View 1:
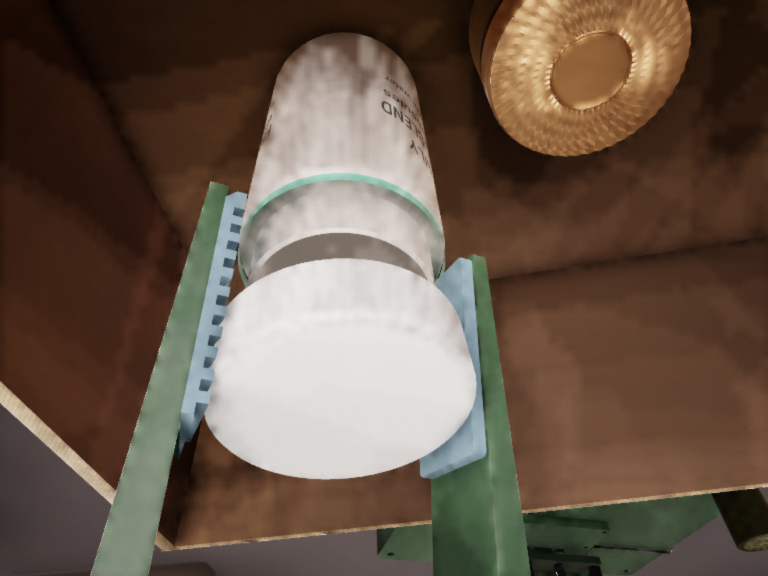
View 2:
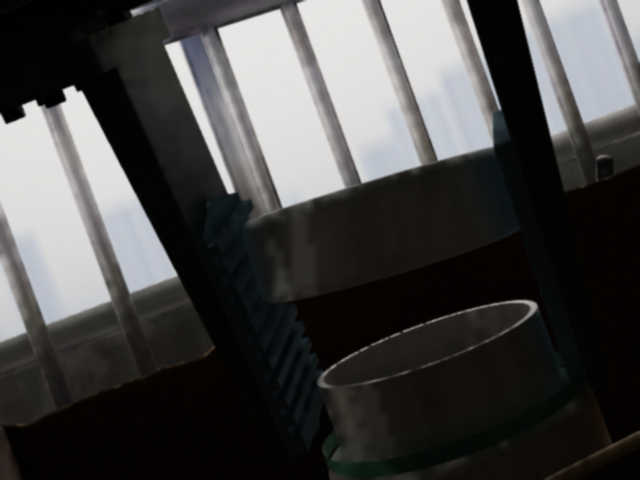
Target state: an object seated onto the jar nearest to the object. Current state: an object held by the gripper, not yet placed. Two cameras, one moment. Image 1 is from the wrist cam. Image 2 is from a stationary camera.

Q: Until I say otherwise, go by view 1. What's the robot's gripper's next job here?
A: Swing the object's back end 4° to the left, pivoting on its leading end. Shift the object 0.19 cm away from the viewer. Then push it straight on.
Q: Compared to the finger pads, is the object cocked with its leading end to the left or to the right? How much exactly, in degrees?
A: 0°
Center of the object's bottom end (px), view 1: (339,349)
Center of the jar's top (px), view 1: (342,303)
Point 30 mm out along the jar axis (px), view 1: (339,415)
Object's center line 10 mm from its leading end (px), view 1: (341,388)
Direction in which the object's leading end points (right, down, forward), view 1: [-0.11, -0.68, 0.73]
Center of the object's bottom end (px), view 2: (393,265)
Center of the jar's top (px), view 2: (425,342)
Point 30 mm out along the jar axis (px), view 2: (368,190)
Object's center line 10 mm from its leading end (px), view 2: (378,213)
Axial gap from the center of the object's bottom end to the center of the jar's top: 1.53 cm
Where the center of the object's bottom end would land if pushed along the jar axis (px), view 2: (421,341)
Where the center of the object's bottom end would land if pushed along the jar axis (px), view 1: (340,297)
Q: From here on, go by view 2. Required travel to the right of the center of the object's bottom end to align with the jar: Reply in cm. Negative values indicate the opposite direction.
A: 0.06
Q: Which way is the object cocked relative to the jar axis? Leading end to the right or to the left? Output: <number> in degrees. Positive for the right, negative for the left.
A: -4
